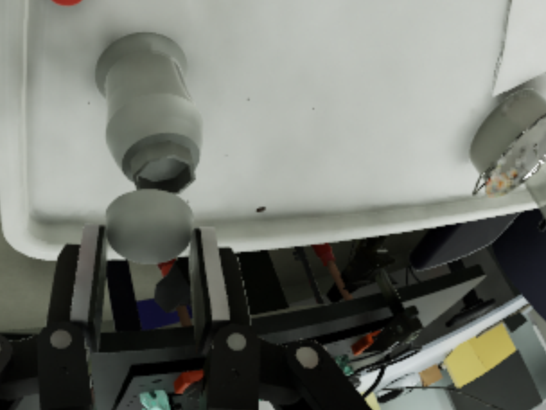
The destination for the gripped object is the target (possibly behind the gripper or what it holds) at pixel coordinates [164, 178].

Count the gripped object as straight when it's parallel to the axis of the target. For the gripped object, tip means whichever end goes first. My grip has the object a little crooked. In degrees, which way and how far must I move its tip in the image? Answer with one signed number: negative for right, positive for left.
8°

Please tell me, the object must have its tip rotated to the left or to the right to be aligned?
To the left.

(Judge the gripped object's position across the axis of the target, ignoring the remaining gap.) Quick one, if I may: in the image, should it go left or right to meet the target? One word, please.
right

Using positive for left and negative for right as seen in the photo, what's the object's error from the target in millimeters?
+8 mm

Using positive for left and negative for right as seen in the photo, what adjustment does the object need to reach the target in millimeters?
-8 mm

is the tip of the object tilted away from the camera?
yes

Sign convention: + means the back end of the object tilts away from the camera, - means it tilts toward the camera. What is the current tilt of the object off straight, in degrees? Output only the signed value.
-6
